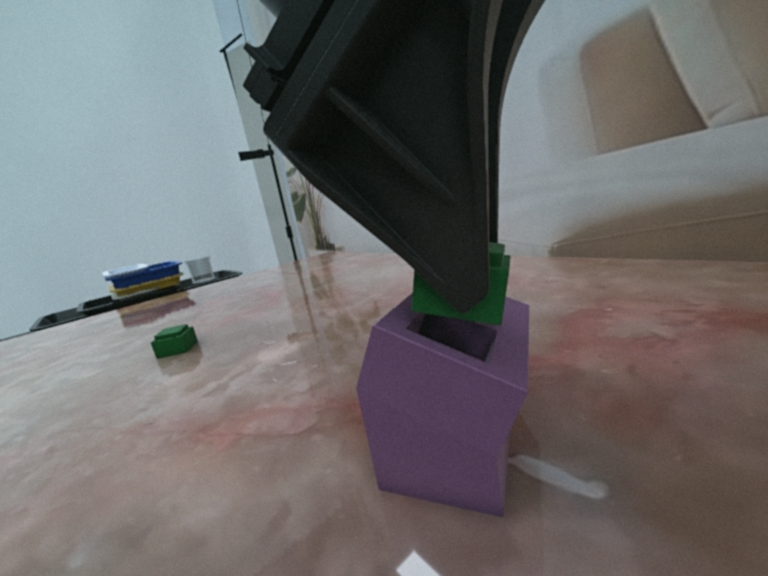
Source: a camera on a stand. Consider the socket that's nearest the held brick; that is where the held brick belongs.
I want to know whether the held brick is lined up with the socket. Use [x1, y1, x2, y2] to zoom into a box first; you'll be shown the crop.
[360, 230, 560, 430]
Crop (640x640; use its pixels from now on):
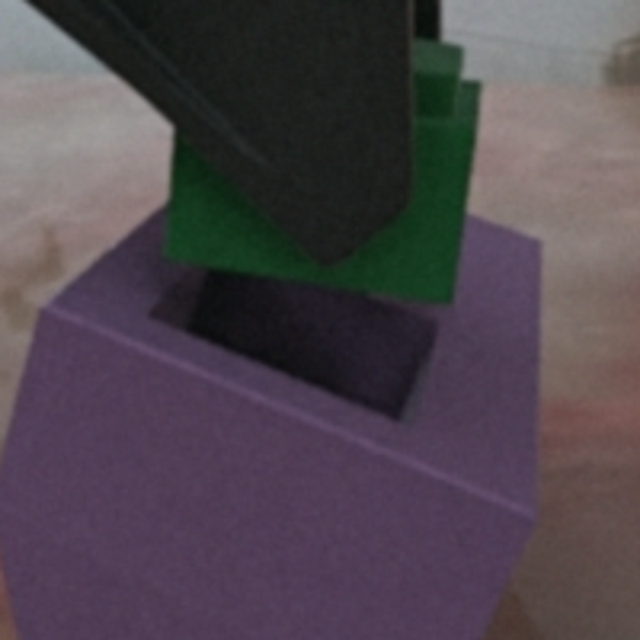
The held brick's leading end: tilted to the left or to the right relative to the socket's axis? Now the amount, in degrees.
right, 13°
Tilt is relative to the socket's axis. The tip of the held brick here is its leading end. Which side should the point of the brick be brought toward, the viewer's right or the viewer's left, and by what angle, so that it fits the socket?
The viewer's left, 13°
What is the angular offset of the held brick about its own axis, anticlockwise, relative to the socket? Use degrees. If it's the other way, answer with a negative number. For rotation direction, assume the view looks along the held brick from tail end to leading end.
2
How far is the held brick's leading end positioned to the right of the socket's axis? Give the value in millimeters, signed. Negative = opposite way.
-1.0
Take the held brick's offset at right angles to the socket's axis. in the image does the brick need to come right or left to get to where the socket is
right
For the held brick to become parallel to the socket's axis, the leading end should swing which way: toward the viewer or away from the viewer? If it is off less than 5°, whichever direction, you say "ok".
ok
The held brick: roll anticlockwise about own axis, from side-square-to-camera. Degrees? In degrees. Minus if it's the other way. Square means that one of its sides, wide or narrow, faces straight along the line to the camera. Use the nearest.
-6
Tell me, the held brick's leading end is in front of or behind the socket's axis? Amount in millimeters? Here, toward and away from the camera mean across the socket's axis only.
in front, 1.5 mm
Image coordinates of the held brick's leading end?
(322, 241)
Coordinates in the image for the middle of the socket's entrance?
(302, 319)
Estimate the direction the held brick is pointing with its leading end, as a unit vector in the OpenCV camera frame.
[-0.04, 0.96, 0.27]
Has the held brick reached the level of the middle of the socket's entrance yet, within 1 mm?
no
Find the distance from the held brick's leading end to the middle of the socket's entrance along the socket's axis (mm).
11.5 mm
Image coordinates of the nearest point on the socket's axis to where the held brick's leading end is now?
(331, 239)
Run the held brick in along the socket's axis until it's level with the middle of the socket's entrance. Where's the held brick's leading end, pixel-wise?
(293, 321)
